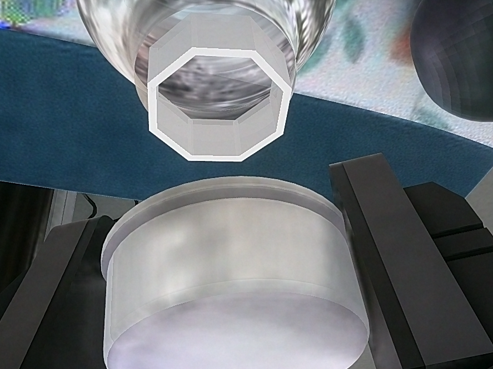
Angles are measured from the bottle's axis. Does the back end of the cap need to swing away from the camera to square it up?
No

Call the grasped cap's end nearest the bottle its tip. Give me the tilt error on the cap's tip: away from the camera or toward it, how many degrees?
Toward the camera, 3°

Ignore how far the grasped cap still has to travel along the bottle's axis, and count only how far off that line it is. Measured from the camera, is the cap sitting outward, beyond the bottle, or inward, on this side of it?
Inward

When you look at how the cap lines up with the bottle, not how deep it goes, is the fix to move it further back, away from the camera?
Yes
